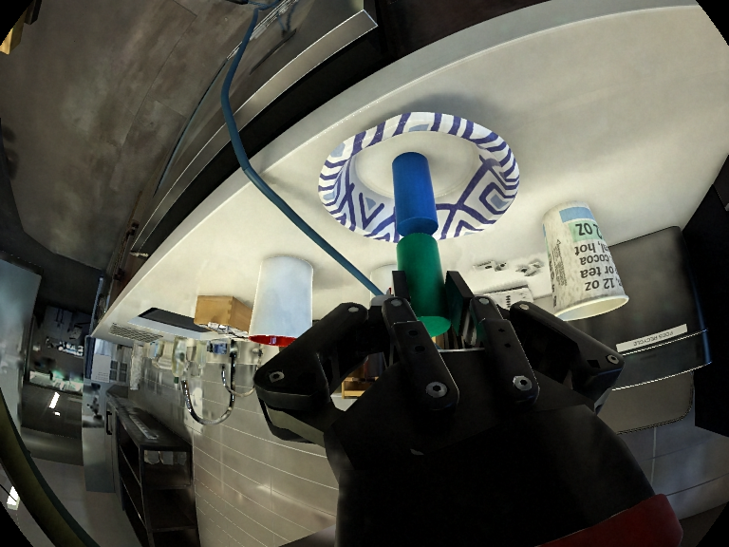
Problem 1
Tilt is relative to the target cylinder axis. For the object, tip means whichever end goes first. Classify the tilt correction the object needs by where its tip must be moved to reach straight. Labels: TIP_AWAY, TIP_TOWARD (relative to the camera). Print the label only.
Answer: TIP_TOWARD
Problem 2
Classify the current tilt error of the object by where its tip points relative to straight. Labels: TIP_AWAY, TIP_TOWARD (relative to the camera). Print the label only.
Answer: TIP_AWAY
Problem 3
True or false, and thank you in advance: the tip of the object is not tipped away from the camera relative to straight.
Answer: False
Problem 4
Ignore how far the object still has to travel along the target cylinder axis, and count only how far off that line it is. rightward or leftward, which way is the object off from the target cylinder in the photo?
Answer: leftward
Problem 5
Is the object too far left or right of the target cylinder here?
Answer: left
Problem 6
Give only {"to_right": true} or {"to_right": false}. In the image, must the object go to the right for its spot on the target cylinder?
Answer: {"to_right": true}
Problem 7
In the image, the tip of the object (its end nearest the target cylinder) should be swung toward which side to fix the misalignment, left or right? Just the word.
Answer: right
